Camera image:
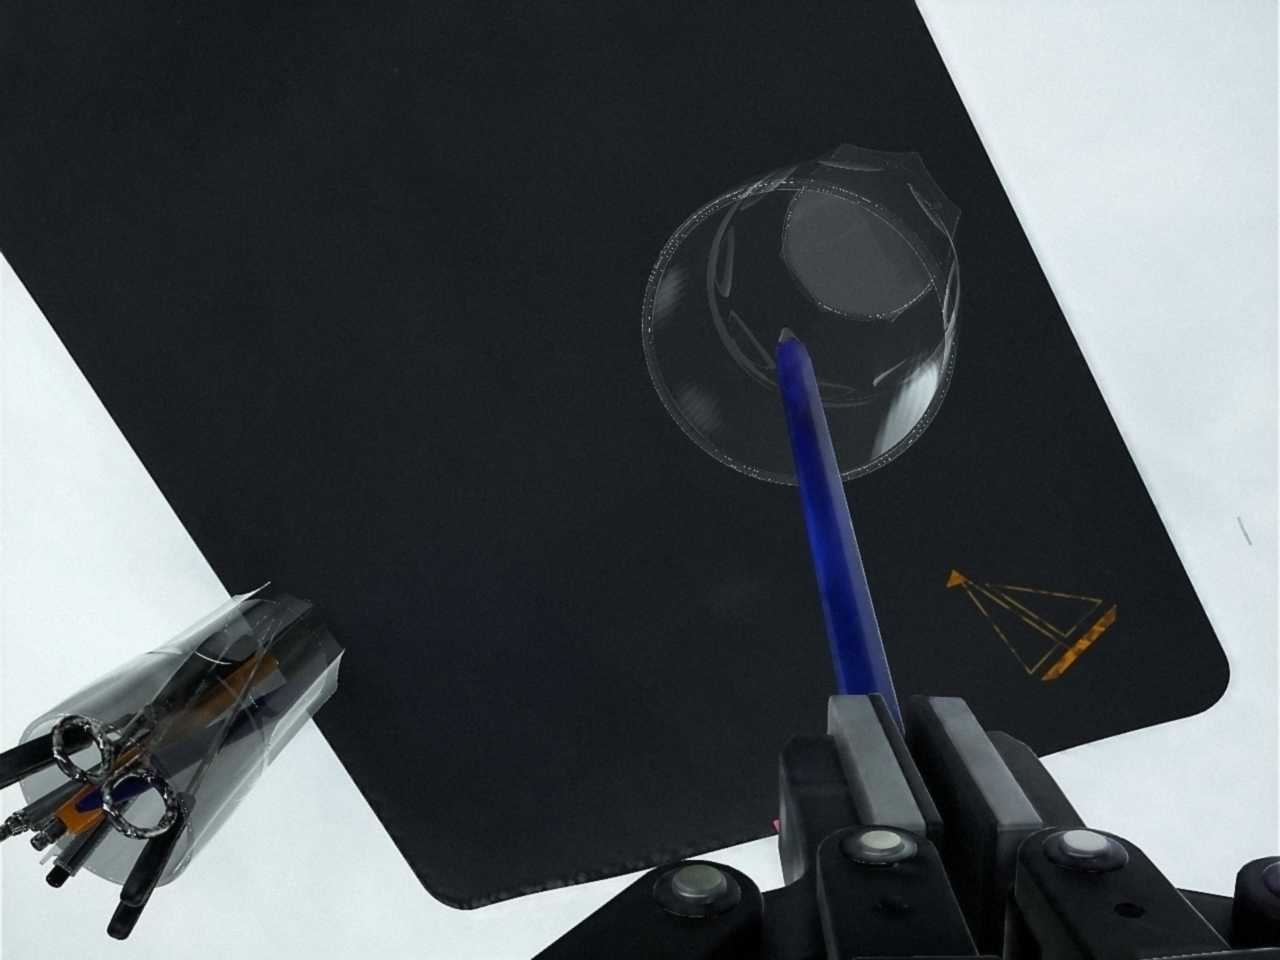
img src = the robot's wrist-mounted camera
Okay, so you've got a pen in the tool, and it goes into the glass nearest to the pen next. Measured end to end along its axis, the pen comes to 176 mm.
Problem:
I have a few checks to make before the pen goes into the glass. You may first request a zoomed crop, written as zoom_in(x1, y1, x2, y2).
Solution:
zoom_in(440, 0, 1060, 620)
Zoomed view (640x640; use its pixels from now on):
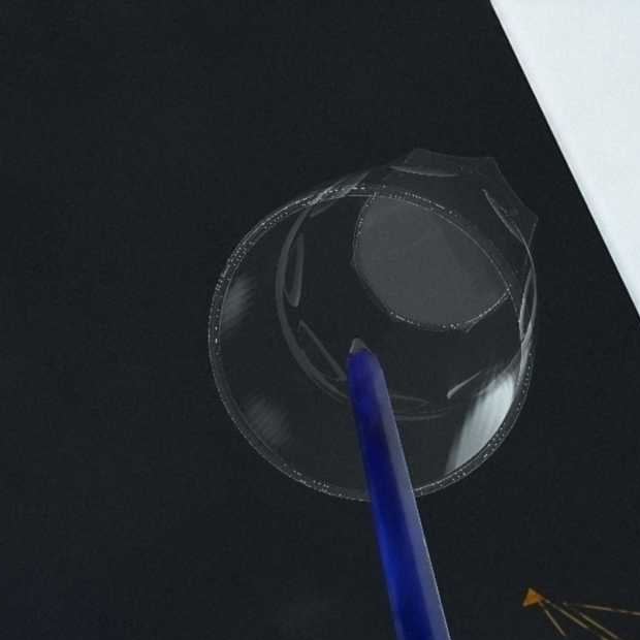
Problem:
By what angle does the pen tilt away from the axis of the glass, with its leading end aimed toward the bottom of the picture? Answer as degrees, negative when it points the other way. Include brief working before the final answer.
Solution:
Leading end at (355, 335)
50 mm back along its center line: (377, 433)
If it were straight, that would be at (302, 405)
The difference has a component of 23.4 px toward the bottom of the picture
At about 4.7 px/mm, that's 23.4 / 4.7 = 5.0 mm
Its tail end leans asin(5.0 / 50) = 6° that way, so its leading end points toward the top of the picture
=> -6
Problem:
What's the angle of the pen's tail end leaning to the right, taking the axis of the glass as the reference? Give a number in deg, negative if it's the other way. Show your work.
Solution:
Leading end at (355, 335)
50 mm back along its center line: (377, 433)
If it were straight, that would be at (302, 405)
The difference has a component of 73.6 px to the right
At about 4.94 px/mm, that's 73.6 / 4.94 = 14.9 mm
Its tail end leans asin(14.9 / 50) = 17° that way, so its leading end points to the left
=> 17
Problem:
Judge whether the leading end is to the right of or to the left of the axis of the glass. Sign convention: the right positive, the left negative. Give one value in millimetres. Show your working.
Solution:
Leading end at (355, 335), glass at (363, 351)
Gap along the axis ≈ 4.2 mm
Pushed straight in, it lands at (359, 330)
Its miss has a component of 5.5 px to the left
Scale that way ≈ 4.18 px/mm
Offset = 5.5 / 4.18 = 1.3 mm
=> -1.3
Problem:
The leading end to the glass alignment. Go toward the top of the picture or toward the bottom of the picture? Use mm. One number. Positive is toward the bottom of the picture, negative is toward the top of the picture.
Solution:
4.9
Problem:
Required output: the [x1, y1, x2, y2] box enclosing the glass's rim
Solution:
[216, 196, 521, 493]
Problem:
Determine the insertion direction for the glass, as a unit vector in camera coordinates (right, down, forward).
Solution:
[0.31, -0.39, 0.87]
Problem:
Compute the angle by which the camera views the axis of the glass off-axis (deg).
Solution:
21 deg
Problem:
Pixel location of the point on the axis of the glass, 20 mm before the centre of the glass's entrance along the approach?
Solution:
(345, 377)
